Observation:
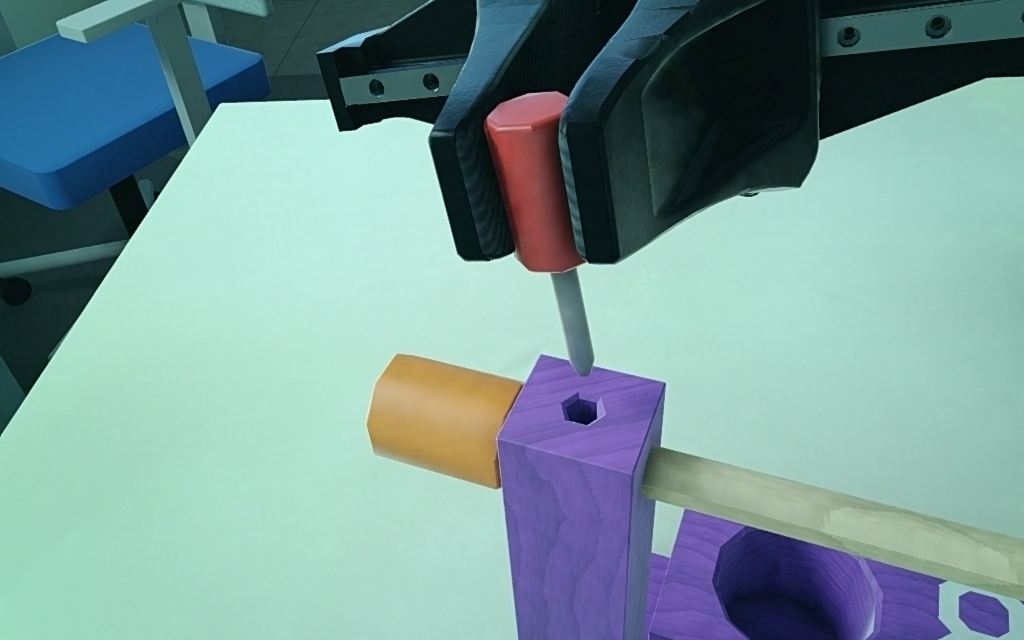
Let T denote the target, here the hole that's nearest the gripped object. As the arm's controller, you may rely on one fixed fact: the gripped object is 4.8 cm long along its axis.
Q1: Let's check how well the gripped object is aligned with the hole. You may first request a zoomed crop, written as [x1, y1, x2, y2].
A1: [510, 210, 740, 440]
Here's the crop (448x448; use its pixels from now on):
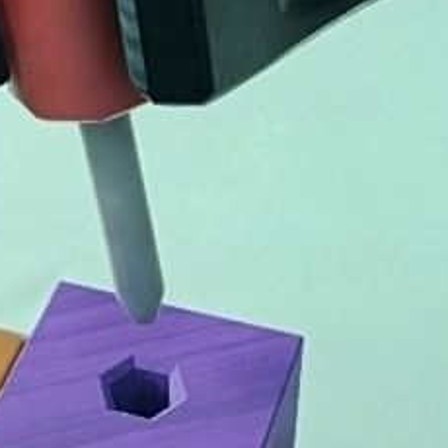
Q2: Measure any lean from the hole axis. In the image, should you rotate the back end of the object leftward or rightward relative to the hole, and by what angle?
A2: Rightward, 9°
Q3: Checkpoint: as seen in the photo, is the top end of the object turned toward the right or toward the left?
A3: left
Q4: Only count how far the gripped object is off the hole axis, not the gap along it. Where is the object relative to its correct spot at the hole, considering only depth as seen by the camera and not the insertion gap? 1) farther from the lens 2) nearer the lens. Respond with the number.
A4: 1
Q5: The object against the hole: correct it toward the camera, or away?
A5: toward the camera
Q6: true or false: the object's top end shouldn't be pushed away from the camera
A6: true
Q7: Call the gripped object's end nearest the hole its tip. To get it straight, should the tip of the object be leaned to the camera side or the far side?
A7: Lean it 7° to the far side.
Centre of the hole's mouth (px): (142, 387)
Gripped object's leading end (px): (146, 319)
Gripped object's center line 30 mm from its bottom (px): (83, 19)
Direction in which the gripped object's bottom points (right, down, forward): [0.21, 0.81, 0.54]
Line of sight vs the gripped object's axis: 53°
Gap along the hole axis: 6.1 mm
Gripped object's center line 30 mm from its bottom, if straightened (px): (145, 38)
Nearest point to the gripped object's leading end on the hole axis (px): (142, 339)
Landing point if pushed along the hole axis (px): (146, 367)
